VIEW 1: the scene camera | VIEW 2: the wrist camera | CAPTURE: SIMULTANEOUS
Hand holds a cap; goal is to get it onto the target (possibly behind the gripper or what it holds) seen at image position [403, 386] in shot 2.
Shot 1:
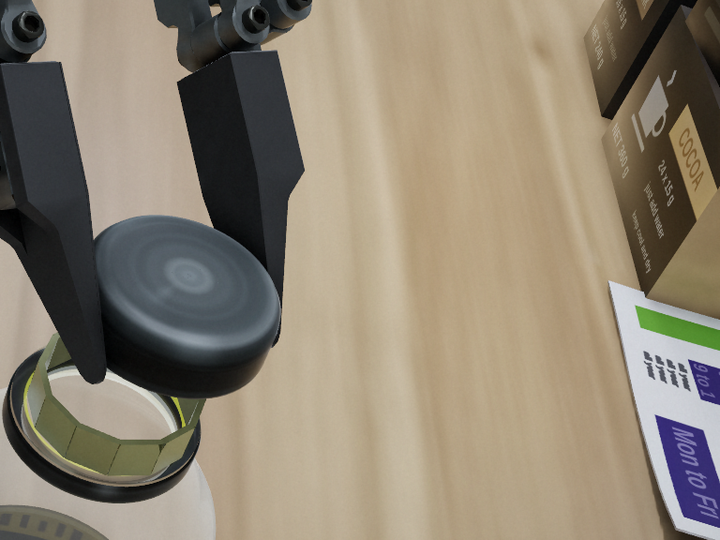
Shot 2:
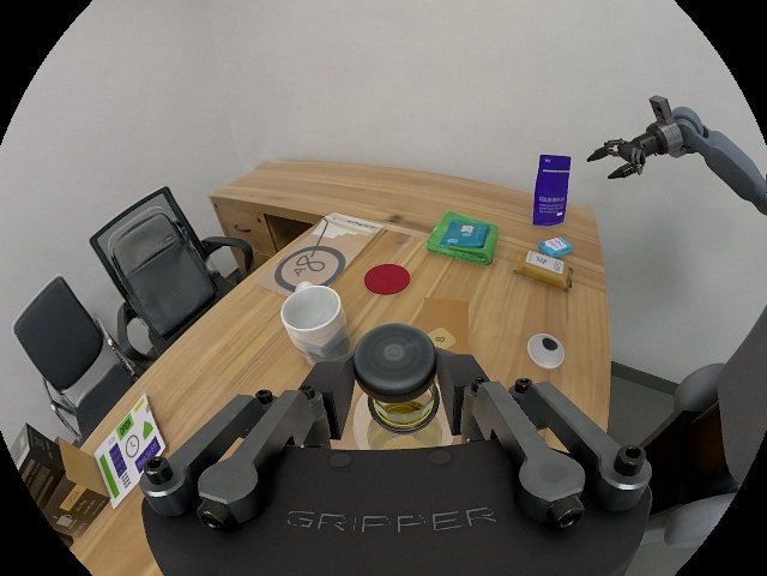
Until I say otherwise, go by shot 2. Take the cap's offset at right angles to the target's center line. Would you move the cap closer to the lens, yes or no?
Yes

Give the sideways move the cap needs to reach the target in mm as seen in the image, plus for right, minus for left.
+3.7 mm

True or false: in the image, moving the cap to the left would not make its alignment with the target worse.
False

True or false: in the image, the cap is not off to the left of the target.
False
